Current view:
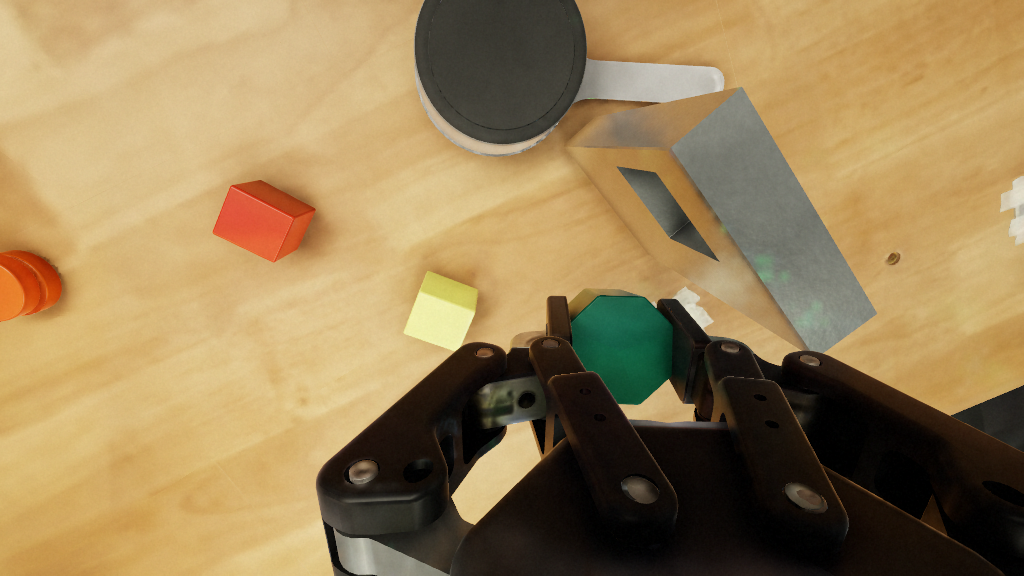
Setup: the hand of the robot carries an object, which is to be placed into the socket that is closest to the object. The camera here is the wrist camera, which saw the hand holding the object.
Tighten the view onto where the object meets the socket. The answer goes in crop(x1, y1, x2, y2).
crop(430, 70, 830, 470)
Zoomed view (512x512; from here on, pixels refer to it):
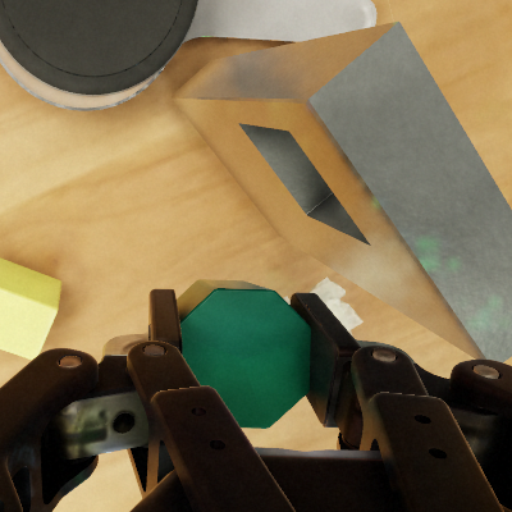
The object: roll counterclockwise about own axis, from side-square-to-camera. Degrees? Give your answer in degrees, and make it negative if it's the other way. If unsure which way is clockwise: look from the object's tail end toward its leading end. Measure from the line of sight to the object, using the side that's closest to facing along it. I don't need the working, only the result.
-15
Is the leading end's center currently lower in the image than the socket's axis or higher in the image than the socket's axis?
lower
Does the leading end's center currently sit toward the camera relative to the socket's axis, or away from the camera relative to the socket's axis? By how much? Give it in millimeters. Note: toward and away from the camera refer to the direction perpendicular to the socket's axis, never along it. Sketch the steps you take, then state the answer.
Leading end at [276, 303], socket at [299, 179]
Gap along the axis ≈ 29.4 mm
Pushed straight in, it lands at [357, 238]
Its miss has a component of 3.0 px toward the camera
Scale that way ≈ 0.8 px/mm
Offset = 3.0 / 0.8 = 3.8 mm
=> 3.8 mm toward
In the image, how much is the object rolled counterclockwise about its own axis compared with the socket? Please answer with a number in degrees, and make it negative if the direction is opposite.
16
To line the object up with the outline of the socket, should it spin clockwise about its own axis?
yes
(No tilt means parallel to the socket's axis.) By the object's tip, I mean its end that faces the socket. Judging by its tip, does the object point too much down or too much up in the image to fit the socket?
up
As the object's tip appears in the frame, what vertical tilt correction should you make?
Tip tilted down
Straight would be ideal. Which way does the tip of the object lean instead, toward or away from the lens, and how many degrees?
Away from the lens, 3°
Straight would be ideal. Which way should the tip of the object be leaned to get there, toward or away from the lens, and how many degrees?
Toward the lens, 3°
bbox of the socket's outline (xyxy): [237, 122, 371, 246]
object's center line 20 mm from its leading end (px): [227, 349]
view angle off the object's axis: 83°
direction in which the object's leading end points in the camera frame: [0.72, -0.70, -0.07]
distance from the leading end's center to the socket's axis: 24.4 mm
